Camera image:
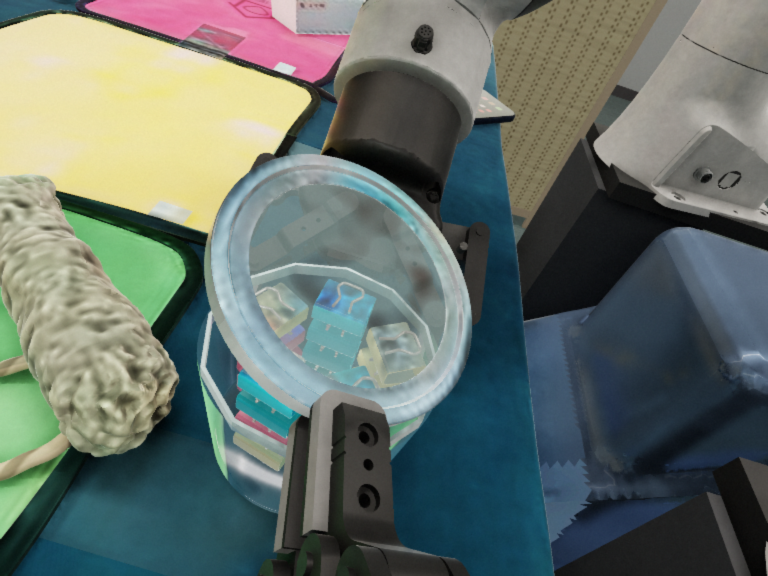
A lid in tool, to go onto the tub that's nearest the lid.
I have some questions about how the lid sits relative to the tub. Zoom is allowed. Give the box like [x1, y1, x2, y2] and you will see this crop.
[130, 106, 600, 576]
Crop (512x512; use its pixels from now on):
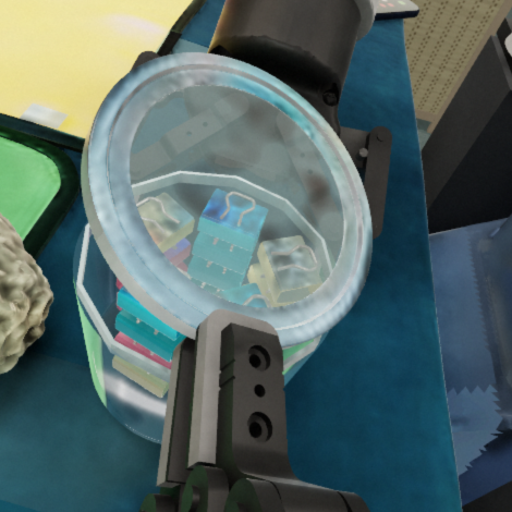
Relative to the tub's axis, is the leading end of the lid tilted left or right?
left
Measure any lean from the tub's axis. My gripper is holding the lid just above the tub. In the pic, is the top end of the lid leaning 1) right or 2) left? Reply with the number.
1
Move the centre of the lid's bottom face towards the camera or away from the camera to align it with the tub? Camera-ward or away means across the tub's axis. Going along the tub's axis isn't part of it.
towards
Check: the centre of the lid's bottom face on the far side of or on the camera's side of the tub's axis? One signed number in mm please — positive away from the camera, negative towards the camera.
5
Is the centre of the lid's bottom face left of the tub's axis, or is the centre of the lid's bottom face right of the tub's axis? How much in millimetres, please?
2 mm right
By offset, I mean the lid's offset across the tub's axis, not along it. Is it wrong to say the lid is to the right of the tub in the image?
No
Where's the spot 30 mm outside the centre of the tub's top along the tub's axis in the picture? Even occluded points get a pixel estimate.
(230, 204)
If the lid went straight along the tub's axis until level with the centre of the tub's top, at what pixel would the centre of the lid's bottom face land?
(224, 250)
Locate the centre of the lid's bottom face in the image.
(241, 194)
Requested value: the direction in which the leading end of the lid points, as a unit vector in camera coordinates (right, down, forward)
[-0.54, 0.41, 0.73]
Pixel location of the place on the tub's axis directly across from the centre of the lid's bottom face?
(231, 202)
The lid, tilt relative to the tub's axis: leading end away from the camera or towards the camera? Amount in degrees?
11° away
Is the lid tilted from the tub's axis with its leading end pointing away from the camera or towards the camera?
away
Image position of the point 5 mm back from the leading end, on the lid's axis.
(248, 188)
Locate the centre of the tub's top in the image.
(215, 258)
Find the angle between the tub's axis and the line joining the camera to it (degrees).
38
